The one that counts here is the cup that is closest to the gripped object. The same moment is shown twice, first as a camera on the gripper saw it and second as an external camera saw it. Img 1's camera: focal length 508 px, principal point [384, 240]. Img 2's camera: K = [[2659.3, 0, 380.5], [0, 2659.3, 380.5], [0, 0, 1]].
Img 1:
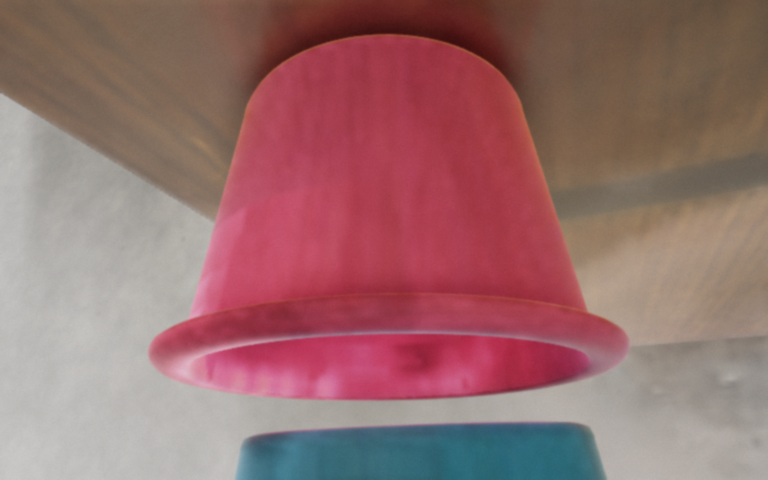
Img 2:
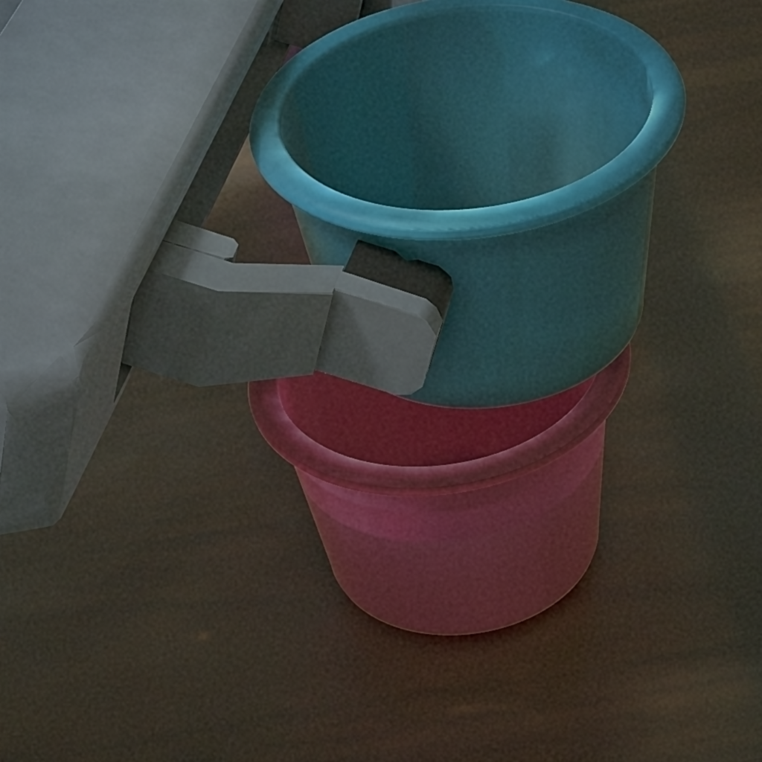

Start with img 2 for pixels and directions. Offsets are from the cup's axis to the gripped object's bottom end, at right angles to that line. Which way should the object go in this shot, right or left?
It should go left.
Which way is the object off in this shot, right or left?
It's off to the right.
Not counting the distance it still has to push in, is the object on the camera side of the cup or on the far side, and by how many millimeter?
On the far side, 1.0 mm.
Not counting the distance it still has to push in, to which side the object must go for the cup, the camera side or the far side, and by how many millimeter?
To the camera side, 1.0 mm.
